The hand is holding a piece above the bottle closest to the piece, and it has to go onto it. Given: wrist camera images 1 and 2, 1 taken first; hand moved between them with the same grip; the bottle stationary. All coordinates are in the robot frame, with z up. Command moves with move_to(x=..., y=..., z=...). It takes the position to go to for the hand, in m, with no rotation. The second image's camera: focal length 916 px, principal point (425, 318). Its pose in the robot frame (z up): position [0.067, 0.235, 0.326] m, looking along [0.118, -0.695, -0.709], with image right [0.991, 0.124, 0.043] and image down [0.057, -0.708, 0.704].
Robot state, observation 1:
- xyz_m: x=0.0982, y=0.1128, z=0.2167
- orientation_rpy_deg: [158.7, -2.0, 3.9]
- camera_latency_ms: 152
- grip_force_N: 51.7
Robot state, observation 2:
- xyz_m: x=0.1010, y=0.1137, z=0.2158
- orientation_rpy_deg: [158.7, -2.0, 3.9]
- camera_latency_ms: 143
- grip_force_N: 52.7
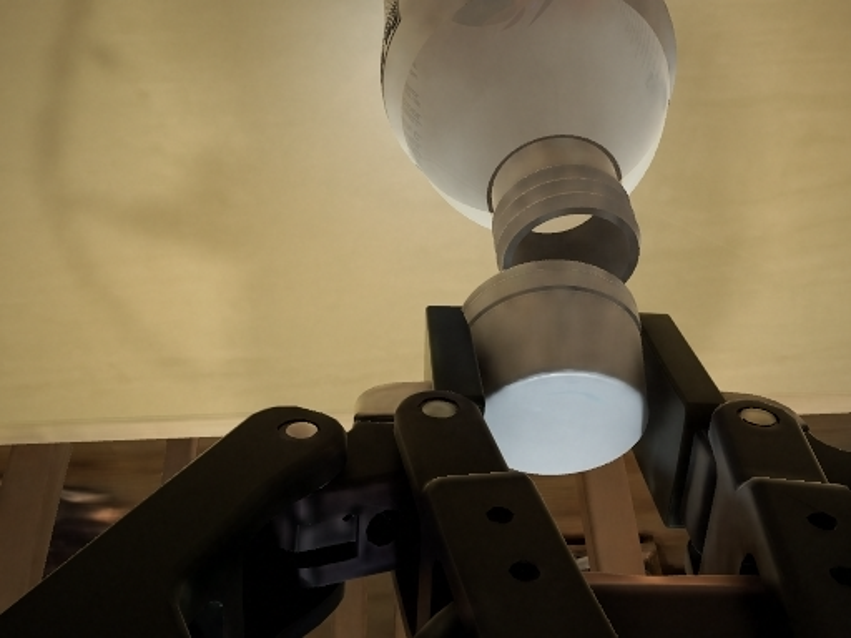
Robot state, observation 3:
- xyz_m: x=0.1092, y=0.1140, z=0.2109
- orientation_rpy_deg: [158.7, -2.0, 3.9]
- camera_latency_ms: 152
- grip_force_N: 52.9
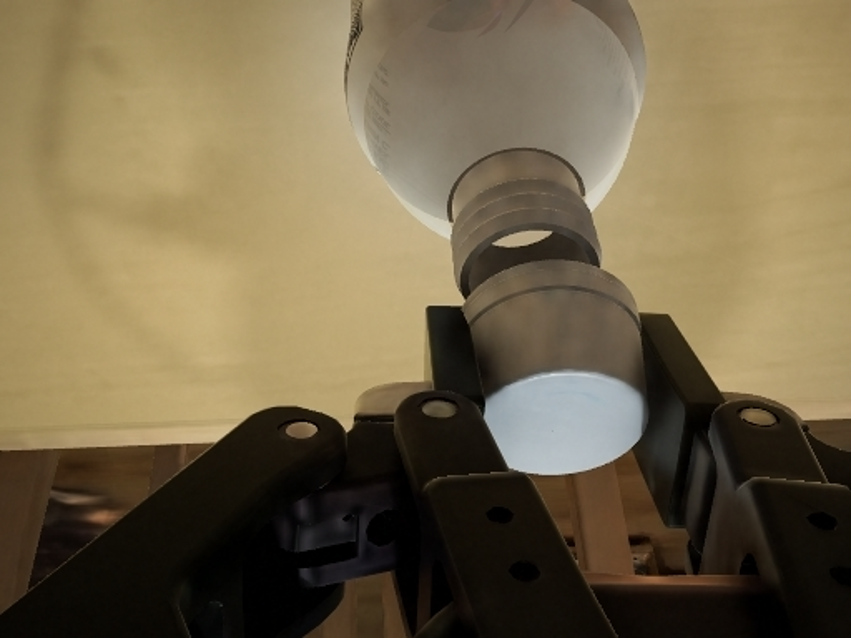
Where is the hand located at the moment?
x=0.1092, y=0.1140, z=0.2109
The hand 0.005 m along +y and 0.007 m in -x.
move_to(x=0.1022, y=0.1190, z=0.2109)
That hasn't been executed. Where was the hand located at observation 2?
x=0.1010, y=0.1137, z=0.2158
